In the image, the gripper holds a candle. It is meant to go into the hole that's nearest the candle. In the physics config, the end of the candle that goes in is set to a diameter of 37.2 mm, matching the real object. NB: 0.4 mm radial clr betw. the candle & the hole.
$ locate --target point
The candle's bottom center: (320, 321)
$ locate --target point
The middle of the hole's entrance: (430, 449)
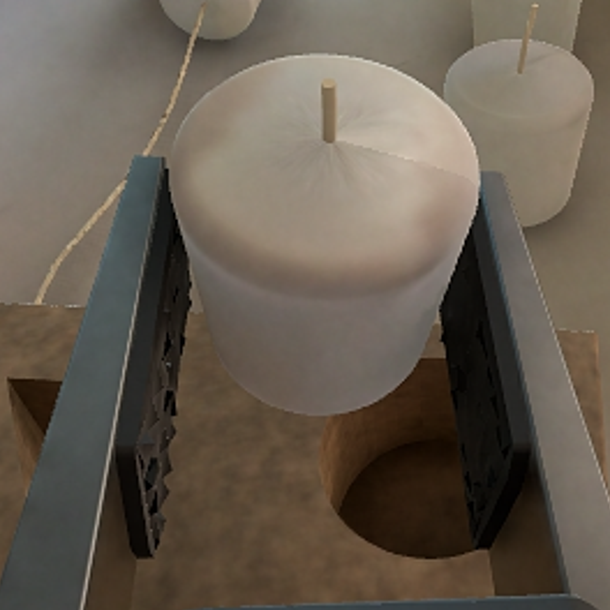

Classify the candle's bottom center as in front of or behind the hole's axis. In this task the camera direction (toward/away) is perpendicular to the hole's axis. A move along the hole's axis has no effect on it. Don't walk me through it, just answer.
Behind
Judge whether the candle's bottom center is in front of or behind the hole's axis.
Behind
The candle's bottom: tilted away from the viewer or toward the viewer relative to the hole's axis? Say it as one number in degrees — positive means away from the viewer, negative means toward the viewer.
8
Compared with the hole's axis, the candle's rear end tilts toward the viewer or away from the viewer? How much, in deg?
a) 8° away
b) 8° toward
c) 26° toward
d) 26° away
b
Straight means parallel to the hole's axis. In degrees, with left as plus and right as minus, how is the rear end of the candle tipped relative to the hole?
-7°
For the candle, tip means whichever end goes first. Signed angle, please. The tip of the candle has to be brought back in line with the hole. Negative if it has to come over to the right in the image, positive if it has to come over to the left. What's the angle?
-7°
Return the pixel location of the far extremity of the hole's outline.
(416, 358)
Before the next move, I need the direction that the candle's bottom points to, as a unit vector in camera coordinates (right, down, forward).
[-0.12, 0.60, 0.79]
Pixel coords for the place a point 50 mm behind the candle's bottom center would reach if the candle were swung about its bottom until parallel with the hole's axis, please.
(271, 53)
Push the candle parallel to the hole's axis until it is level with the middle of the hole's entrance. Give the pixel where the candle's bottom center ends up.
(336, 405)
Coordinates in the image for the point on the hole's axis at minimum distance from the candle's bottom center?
(427, 366)
